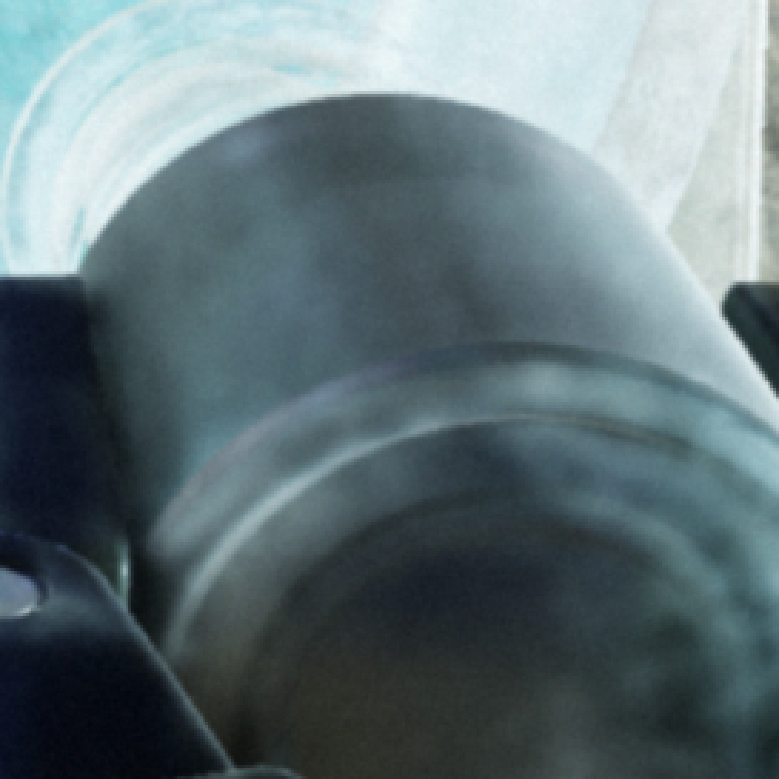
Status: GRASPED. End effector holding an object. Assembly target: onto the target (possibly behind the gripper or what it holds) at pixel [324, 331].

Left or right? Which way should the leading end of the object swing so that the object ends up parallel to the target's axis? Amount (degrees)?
left, 1°
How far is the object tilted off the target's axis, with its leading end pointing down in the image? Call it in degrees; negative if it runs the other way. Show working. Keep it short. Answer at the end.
Leading end at (376, 398)
30 mm back along its center line: (468, 624)
If it were straight, that would be at (480, 542)
The difference has a component of 84.9 px down in the image
At about 18.44 px/mm, that's 84.9 / 18.44 = 4.6 mm
Its rear end leans asin(4.6 / 30) = 9° that way, so its leading end points up in the image
Final answer: -9
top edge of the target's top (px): (326, 89)
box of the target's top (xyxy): [84, 94, 561, 567]
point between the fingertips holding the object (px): (384, 407)
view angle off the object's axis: 25°
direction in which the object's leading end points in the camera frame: [0.00, -0.21, 0.98]
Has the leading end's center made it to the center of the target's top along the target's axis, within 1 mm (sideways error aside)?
no
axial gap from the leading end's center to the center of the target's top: 20.0 mm
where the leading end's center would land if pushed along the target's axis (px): (325, 328)
